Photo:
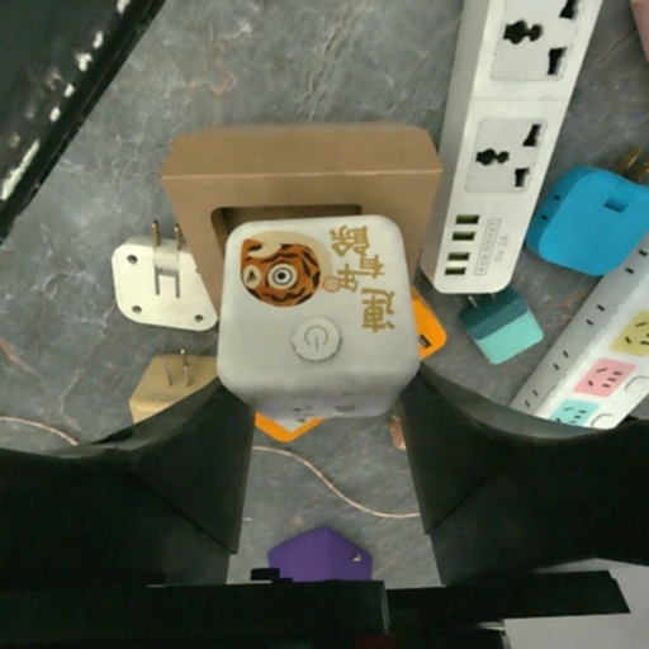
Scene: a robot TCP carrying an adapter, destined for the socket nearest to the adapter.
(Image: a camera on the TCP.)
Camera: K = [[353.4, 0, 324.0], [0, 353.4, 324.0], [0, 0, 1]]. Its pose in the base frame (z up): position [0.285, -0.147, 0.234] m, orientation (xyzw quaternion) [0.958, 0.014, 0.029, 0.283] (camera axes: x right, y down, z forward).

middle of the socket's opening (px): (293, 264)
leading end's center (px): (316, 260)
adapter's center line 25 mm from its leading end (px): (319, 318)
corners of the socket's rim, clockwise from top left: (206, 207), (368, 203), (357, 306), (239, 309)
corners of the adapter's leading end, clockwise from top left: (238, 218), (386, 210), (371, 290), (268, 295)
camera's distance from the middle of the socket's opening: 16.3 cm
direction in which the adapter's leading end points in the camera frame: [-0.04, -0.92, 0.39]
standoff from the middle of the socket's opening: 13.5 mm
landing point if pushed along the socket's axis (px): (316, 238)

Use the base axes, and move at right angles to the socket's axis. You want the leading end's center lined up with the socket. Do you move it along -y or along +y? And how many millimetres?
14.5 mm -y

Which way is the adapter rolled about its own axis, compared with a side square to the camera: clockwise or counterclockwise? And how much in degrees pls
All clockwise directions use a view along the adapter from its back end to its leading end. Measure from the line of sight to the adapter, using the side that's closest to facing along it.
1.6° counterclockwise

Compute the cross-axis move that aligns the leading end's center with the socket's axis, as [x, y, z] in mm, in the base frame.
[-9.6, -14.5, -5.5]

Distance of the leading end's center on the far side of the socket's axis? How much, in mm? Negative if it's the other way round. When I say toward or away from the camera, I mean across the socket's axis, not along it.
-15.4

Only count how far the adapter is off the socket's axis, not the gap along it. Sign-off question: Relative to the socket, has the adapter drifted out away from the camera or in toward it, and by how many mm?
In toward the camera, 15.4 mm

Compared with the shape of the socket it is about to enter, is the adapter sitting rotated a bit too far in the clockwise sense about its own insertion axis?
No

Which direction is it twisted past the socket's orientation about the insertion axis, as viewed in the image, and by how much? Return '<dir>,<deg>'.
counterclockwise,1.9

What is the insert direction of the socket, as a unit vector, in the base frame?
[0.00, 0.36, -0.93]

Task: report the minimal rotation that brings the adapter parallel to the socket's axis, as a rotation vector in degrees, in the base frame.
[-13, -1, -1]

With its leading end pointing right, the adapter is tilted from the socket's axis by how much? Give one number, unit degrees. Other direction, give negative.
-1.4

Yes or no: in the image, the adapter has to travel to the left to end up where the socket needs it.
Yes

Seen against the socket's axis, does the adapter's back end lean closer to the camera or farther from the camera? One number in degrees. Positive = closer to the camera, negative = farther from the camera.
-13.2

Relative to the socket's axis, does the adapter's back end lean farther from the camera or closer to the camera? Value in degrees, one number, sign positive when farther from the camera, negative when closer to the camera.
13.2
